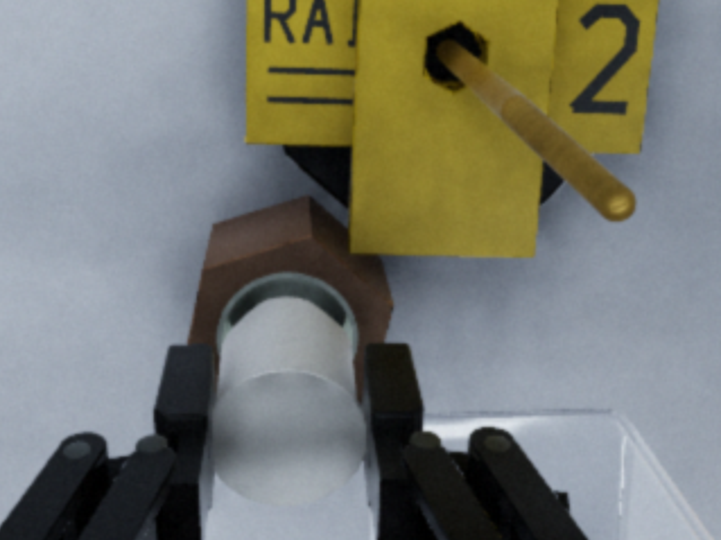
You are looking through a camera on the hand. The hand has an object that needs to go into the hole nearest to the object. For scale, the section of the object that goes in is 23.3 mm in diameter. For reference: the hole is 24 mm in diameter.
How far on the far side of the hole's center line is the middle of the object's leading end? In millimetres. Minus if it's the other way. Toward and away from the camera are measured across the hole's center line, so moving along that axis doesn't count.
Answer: 0.4

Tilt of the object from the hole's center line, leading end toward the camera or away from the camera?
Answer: Toward

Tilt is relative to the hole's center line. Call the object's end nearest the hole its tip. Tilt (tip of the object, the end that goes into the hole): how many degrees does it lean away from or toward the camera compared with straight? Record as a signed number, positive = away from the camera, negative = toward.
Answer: -7°

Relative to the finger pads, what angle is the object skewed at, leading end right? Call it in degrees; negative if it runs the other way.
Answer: 0

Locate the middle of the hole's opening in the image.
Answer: (287, 339)

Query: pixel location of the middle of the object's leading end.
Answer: (286, 354)

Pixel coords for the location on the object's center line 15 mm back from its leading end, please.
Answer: (286, 401)

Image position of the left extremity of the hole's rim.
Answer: (222, 339)

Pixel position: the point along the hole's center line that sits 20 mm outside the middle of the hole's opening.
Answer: (287, 387)

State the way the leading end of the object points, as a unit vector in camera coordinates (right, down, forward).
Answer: [-0.06, -0.39, 0.92]

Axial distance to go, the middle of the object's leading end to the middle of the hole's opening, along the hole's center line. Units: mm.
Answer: 6.0 mm

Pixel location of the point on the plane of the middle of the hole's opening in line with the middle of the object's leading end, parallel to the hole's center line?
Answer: (286, 341)

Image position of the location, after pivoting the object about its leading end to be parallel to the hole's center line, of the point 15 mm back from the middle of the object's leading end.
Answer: (286, 392)
